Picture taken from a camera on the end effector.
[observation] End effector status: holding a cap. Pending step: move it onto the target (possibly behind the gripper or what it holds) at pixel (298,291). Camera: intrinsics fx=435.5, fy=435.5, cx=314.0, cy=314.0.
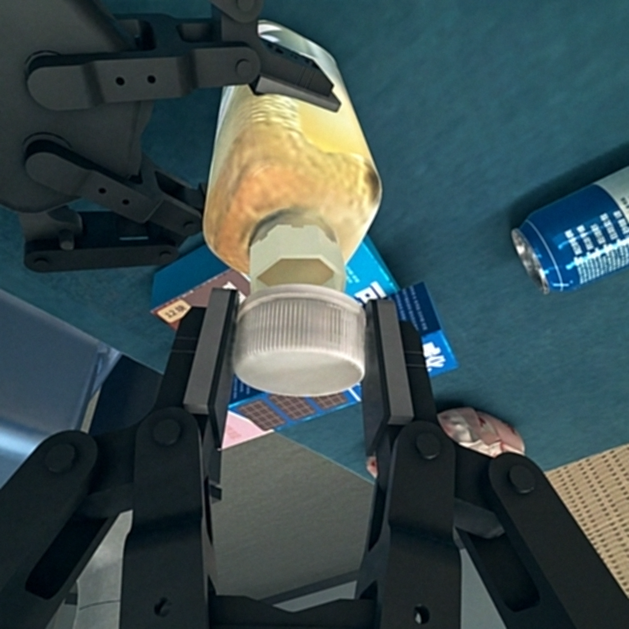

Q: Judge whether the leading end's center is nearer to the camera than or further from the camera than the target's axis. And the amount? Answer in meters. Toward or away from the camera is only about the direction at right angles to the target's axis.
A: 0.000 m
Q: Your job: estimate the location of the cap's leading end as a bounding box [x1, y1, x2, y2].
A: [237, 283, 365, 345]
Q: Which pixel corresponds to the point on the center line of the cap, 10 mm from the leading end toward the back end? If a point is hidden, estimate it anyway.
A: (300, 349)
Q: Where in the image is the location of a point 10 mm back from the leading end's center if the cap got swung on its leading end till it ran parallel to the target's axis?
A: (304, 344)
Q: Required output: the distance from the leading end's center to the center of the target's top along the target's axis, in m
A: 0.012
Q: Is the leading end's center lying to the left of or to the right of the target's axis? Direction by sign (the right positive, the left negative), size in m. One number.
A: 0.000
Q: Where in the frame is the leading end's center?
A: (301, 318)
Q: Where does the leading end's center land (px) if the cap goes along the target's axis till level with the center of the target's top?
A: (298, 291)
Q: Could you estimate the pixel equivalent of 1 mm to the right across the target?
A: 3.3
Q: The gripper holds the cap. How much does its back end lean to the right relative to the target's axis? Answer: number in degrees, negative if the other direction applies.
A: -7
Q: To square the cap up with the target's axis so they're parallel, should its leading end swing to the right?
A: No
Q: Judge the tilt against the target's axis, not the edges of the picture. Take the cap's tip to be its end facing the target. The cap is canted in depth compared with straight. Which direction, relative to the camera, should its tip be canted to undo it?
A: Away from the camera
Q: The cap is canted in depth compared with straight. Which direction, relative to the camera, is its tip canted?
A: Toward the camera
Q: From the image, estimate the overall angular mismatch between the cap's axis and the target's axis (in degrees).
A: 16
